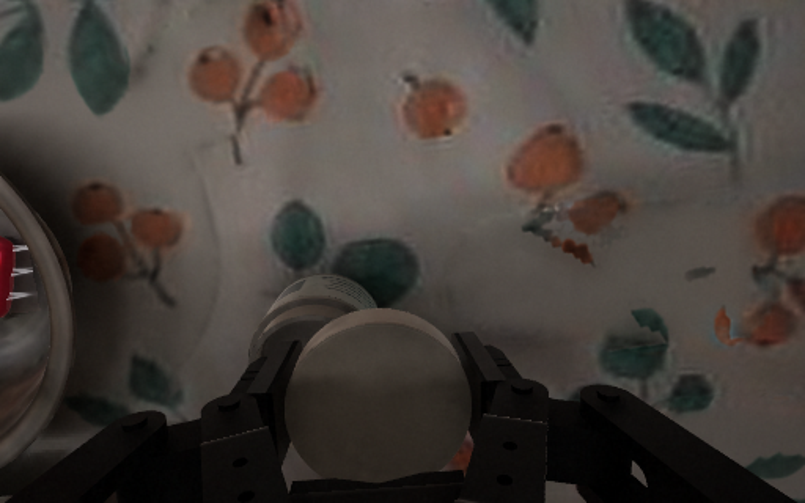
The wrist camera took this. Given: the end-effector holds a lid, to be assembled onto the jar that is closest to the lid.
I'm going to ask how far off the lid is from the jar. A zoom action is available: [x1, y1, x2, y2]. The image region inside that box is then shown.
[190, 113, 580, 503]
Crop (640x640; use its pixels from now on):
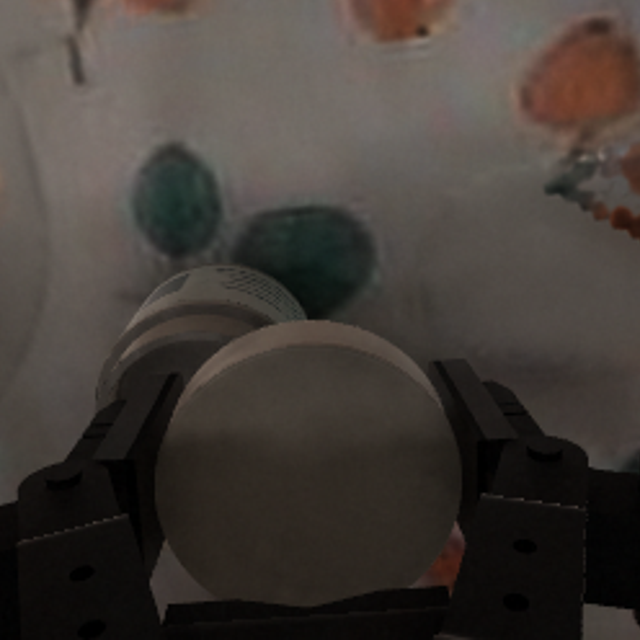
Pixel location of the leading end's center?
(309, 454)
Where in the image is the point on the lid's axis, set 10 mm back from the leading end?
(309, 483)
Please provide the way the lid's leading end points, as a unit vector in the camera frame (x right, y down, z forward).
[-0.05, -0.20, 0.98]
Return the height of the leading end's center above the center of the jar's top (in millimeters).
19.5 mm
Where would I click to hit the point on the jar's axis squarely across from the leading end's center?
(184, 480)
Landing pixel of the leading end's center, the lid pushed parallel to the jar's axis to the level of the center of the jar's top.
(309, 408)
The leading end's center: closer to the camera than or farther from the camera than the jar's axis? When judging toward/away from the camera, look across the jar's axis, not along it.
Closer
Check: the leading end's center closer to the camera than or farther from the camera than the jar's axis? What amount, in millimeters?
Closer, 7.9 mm
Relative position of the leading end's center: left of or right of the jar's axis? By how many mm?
Right, 21.6 mm
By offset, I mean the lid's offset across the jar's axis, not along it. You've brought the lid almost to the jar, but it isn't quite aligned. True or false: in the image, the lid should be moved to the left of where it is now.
True
